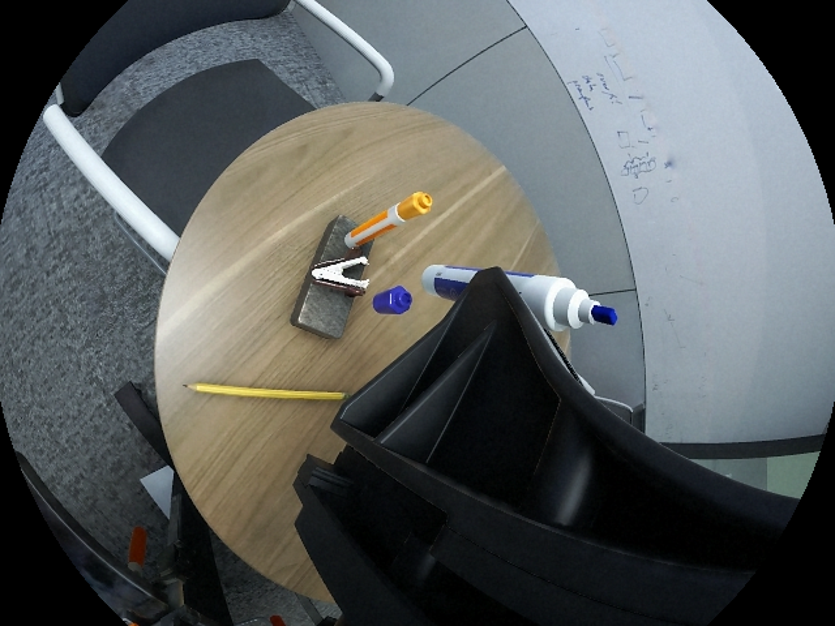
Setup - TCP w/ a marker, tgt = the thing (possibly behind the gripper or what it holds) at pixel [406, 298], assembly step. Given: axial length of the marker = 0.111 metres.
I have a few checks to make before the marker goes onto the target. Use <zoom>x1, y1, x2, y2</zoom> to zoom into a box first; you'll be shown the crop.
<zoom>360, 220, 500, 360</zoom>
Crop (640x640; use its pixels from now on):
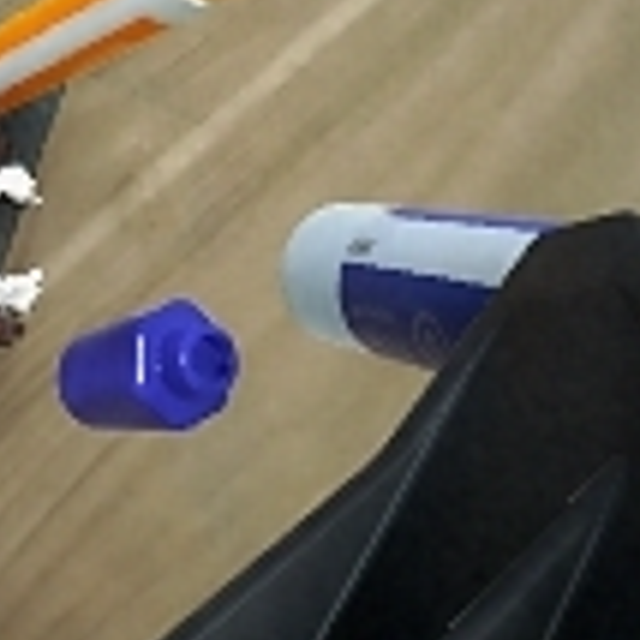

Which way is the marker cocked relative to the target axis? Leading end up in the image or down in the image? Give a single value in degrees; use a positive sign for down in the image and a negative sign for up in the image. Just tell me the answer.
-11

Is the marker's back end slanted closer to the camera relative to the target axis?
Yes

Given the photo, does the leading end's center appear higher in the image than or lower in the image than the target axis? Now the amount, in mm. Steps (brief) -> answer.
Leading end at [342, 273], target at [211, 359]
Gap along the axis ≈ 30.5 mm
Pushed straight on, it lands at [192, 309]
Its miss has a component of 53.0 px up in the image
Scale that way ≈ 7.0 px/mm
Offset = 53.0 / 7.0 = 7.6 mm
Answer: Higher, 7.6 mm
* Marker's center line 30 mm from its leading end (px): [470, 296]
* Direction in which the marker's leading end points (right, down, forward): [-0.40, -0.18, 0.90]
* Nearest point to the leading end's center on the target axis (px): [363, 330]
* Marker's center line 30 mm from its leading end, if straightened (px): [531, 229]
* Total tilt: 23 degrees
